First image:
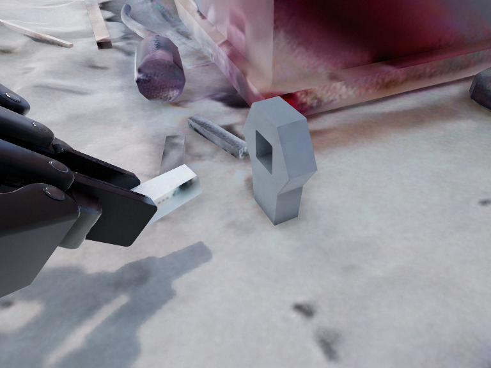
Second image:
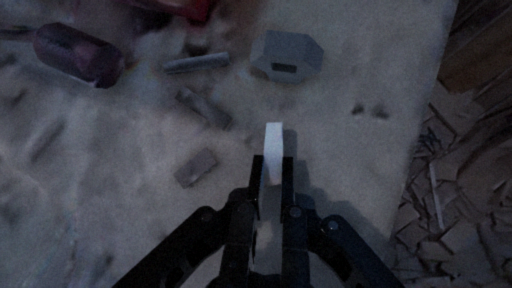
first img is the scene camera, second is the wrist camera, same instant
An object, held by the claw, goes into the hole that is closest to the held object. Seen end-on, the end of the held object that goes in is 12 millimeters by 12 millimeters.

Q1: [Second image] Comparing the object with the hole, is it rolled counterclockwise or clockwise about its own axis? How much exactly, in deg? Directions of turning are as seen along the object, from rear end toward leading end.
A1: Clockwise, 3 degrees
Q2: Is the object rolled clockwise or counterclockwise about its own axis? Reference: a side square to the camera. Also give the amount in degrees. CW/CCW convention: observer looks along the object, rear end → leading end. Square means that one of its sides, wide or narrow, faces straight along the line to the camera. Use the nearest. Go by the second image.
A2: Counterclockwise, 1 degree
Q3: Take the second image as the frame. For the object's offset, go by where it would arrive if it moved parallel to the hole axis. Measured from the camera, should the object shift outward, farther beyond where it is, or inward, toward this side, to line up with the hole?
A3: Inward
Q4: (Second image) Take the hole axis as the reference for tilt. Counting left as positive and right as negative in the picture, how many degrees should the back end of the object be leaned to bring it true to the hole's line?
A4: 8°
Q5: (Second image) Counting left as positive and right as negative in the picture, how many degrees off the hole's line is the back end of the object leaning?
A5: -8°
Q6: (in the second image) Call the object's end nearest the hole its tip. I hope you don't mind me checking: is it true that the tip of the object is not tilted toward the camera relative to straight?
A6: No
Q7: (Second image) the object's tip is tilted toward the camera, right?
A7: yes
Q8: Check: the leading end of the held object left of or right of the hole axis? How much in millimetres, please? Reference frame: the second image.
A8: Right, 0.3 mm
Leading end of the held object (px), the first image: (194,177)
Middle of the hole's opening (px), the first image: (263,152)
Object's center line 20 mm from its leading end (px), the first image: (155,198)
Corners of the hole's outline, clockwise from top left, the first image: (255,128), (272,146), (272,175), (255,157)
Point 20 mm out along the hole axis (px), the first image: (226,164)
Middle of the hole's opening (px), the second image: (283,68)
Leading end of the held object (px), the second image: (274,121)
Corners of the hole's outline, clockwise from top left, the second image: (270,62), (296,65), (296,73), (272,70)
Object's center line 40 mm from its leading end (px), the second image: (272,179)
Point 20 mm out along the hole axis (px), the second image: (278,97)
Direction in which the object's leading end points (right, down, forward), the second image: [0.03, -0.99, -0.12]
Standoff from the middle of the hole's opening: 35.9 mm
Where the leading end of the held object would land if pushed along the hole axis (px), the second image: (284,69)
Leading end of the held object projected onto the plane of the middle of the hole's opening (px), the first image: (263,155)
